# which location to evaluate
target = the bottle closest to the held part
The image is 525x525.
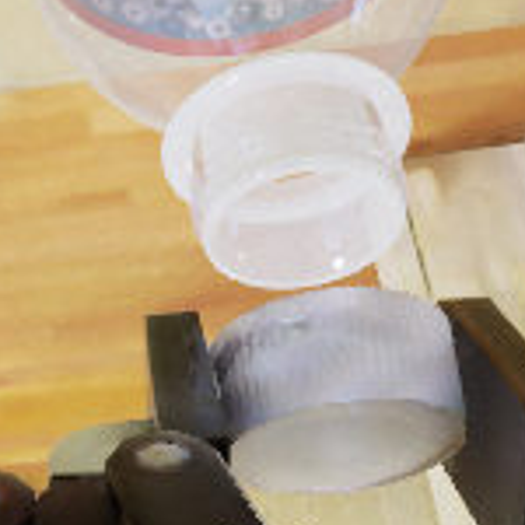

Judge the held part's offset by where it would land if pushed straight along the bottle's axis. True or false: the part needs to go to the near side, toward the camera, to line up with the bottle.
True
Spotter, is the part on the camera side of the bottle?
No
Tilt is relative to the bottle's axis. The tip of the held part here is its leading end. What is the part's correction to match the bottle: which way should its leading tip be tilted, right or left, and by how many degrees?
Left, 2 degrees
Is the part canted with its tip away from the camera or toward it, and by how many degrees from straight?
Tip toward the camera, 5°
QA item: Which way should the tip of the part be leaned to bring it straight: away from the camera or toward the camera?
The tip should be leaned 5° away from the camera.
